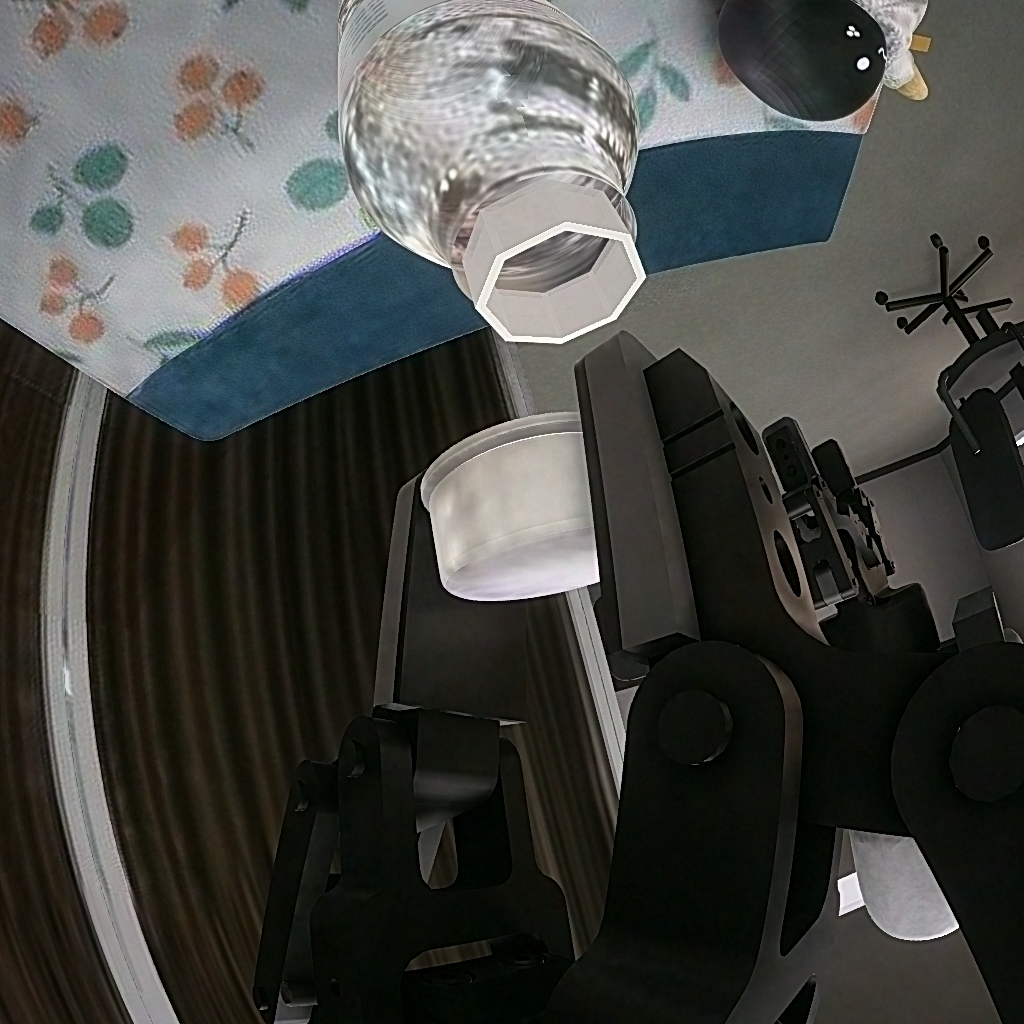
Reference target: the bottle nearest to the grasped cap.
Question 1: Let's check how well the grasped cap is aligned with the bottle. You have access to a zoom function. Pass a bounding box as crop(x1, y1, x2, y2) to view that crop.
crop(140, 40, 750, 650)
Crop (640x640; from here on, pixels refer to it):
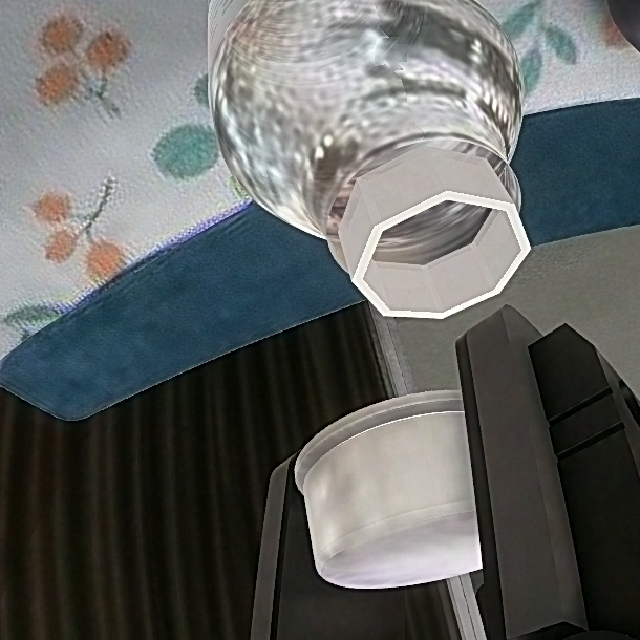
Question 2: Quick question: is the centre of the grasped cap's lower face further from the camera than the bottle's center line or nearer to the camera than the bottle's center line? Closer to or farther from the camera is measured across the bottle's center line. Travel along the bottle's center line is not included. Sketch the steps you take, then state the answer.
Leading end at (414, 456), bottle at (444, 262)
Gap along the axis ≈ 23.0 mm
Pushed straight on, it lands at (374, 321)
Its miss has a component of 33.3 px further from the camera
Scale that way ≈ 4.35 px/mm
Offset = 33.3 / 4.35 = 7.7 mm
Answer: Further
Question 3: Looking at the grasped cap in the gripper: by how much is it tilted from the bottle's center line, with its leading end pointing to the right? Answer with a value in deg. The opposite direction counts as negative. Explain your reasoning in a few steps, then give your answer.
Leading end at (414, 456)
10 mm back along its center line: (430, 527)
If it were straight, that would be at (434, 527)
The difference has a component of 3.3 px to the left
At about 7.99 px/mm, that's 3.3 / 7.99 = 0.4 mm
Its tail end leans asin(0.4 / 10) = 2° that way, so its leading end points to the right
Answer: +2
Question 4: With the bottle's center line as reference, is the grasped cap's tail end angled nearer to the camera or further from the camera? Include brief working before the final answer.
Leading end at (414, 456)
10 mm back along its center line: (430, 527)
If it were straight, that would be at (434, 527)
The difference has a component of 0.9 px nearer to the camera
At about 2.18 px/mm, that's 0.9 / 2.18 = 0.4 mm
Its tail end leans asin(0.4 / 10) = 2° that way, so its leading end points further from the camera
Answer: Nearer
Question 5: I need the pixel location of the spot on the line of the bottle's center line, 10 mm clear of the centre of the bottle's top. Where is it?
(467, 316)
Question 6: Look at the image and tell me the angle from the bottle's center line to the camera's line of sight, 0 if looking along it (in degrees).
49
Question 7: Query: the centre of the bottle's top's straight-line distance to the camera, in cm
7.6 cm
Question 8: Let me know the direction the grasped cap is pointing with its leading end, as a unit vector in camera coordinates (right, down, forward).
[-0.19, -0.91, 0.36]
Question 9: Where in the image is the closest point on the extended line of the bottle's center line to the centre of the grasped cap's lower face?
(500, 401)
